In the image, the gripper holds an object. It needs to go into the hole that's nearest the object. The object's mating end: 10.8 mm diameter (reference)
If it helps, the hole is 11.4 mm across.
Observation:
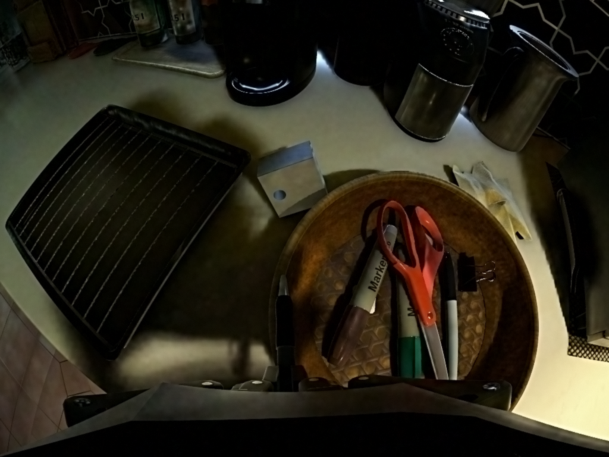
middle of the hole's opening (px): (279, 195)
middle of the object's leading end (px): (283, 275)
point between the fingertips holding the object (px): (287, 383)
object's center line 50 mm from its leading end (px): (285, 351)
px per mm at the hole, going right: 1.1
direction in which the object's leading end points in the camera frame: [-0.06, -0.76, 0.64]
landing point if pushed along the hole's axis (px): (280, 188)
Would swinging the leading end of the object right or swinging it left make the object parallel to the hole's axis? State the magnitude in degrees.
left, 1 degree
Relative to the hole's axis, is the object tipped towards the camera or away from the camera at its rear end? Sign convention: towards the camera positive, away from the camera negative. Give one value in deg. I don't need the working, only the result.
-6
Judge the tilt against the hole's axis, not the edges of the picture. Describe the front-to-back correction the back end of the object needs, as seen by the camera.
Leaning toward the camera
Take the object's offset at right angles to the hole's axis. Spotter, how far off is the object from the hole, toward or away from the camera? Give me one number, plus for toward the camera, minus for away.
+7.2 mm
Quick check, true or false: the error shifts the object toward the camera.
True
